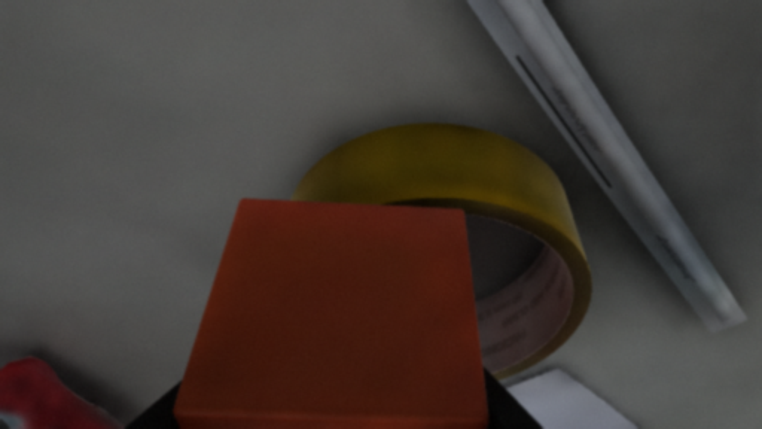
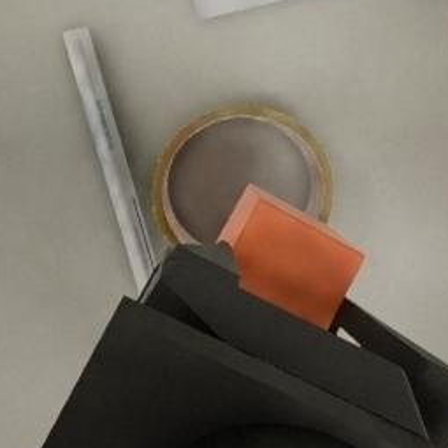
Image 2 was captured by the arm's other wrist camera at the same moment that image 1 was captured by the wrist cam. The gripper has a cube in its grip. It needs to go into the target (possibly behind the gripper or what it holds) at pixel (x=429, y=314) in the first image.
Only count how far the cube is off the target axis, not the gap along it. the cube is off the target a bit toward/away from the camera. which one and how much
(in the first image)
toward, 21 mm
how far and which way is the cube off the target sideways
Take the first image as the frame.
21 mm left
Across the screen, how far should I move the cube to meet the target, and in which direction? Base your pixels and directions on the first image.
21 mm to the right
